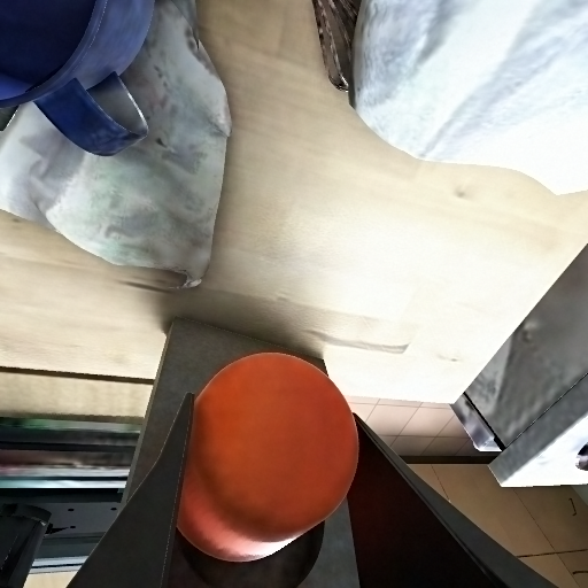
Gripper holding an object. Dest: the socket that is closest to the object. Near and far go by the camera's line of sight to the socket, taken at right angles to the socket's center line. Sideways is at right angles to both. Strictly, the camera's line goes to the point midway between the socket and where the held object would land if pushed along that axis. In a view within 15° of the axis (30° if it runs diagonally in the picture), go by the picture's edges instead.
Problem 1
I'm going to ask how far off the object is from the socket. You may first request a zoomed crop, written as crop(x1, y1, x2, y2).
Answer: crop(60, 248, 400, 588)
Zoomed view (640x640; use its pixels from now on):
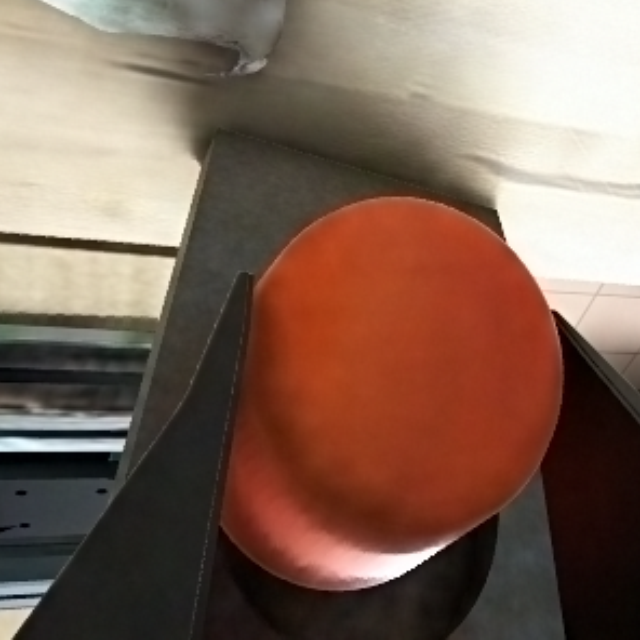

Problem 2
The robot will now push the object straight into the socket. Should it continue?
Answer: Not yet. Swing the object's rear end 17° farther from the camera, pivoting on its leading end. Move the object 12 mm right. Then push it straight in.

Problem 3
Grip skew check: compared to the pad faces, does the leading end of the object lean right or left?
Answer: right
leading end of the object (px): (351, 397)
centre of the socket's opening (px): (366, 459)
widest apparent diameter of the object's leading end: 331 px
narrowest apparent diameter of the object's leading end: 295 px
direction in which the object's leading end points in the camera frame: [-0.33, 0.66, 0.67]
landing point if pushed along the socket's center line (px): (333, 421)
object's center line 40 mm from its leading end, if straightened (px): (426, 299)
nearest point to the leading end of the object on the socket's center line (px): (385, 436)
